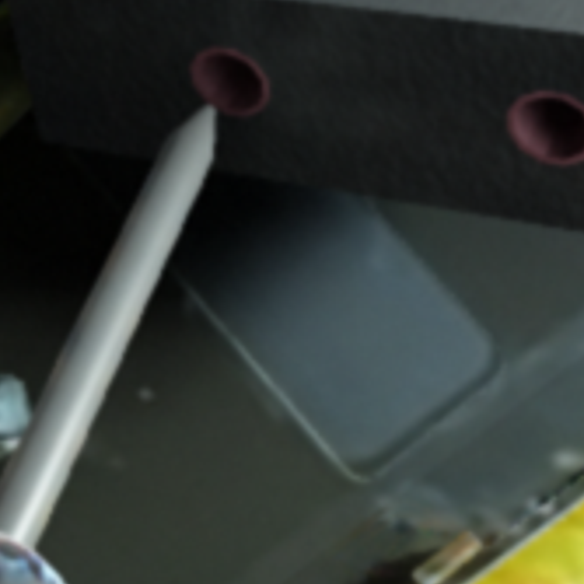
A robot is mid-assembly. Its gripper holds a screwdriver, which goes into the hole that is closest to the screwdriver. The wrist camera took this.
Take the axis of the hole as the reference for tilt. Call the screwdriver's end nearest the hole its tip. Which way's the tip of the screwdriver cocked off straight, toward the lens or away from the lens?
Away
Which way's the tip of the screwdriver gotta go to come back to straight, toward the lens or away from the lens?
Toward
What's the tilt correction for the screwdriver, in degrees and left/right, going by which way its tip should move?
4° right
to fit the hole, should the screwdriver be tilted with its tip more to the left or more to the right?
right
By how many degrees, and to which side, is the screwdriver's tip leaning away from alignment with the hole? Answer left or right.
4 degrees, left
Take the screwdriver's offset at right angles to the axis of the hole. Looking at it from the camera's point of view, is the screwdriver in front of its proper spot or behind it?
behind
